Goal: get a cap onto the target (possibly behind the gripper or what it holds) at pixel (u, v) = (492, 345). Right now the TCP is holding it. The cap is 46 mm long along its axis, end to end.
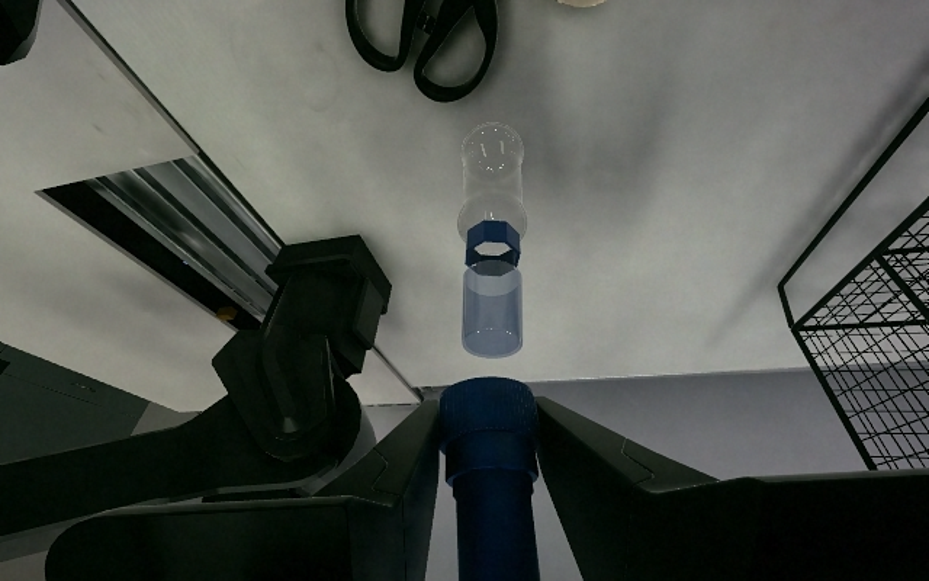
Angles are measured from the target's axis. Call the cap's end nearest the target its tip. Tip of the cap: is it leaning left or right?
Left.

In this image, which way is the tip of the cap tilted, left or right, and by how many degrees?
Left, 5 degrees

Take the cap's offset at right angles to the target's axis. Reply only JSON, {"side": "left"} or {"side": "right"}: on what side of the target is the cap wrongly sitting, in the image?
{"side": "left"}

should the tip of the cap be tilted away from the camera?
no

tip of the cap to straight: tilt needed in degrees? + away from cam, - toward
-5°

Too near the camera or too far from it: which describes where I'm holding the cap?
Too near the camera.

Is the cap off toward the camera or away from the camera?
toward the camera
